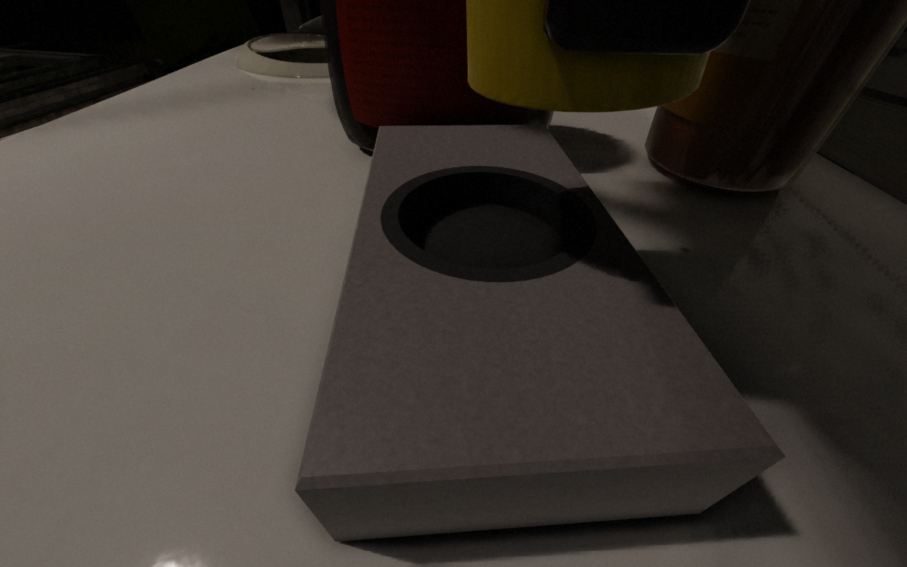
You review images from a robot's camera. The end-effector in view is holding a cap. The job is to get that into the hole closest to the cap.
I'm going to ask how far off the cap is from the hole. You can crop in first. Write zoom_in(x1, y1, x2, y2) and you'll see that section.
zoom_in(340, 0, 830, 490)
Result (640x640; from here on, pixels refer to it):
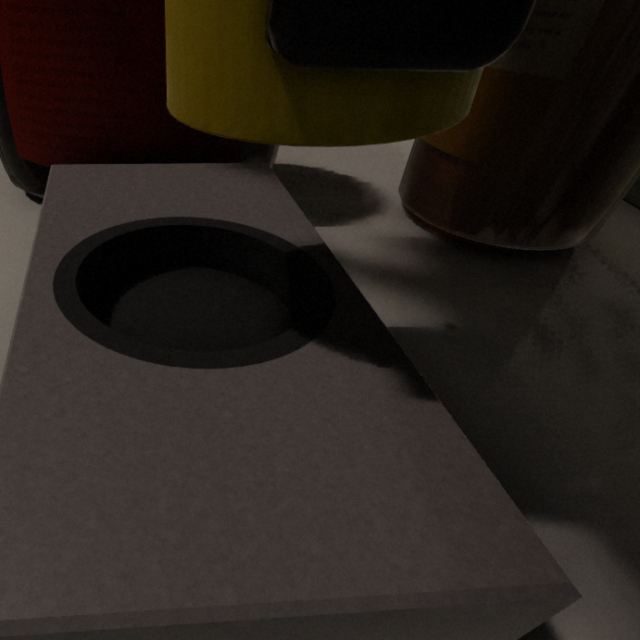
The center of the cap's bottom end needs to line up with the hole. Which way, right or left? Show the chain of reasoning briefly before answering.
Leading end at (308, 100), hole at (192, 276)
Gap along the axis ≈ 30.4 mm
Pushed straight in, it lands at (267, 286)
Its miss has a component of 76.4 px right
Scale that way ≈ 5.42 px/mm
Offset = 76.4 / 5.42 = 14.1 mm
Answer: Left
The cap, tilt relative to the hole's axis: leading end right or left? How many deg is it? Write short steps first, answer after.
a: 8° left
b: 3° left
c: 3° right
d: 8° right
Leading end at (308, 100)
10 mm back along its center line: (322, 12)
If it were straight, that would be at (327, 12)
The difference has a component of 5.1 px left
At about 8.16 px/mm, that's 5.1 / 8.16 = 0.6 mm
Its top leans asin(0.6 / 10) = 3° that way, so its leading end points right
Answer: c
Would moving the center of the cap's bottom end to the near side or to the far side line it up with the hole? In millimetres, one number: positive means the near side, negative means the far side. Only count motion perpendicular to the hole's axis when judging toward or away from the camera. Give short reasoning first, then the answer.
Leading end at (308, 100), hole at (192, 276)
Gap along the axis ≈ 30.4 mm
Pushed straight in, it lands at (267, 286)
Its miss has a component of 0.8 px to the near side
Scale that way ≈ 2.83 px/mm
Offset = 0.8 / 2.83 = 0.3 mm
Answer: -0.3
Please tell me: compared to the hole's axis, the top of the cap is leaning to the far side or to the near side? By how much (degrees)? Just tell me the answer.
1° to the near side
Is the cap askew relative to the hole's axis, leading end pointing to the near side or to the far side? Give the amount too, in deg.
1° to the far side
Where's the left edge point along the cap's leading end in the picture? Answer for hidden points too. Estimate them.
(168, 101)
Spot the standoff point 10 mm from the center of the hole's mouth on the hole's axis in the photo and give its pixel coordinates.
(196, 226)
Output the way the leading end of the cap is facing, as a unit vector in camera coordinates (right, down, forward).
[0.05, 0.74, 0.68]
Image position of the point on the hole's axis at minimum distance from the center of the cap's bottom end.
(208, 93)
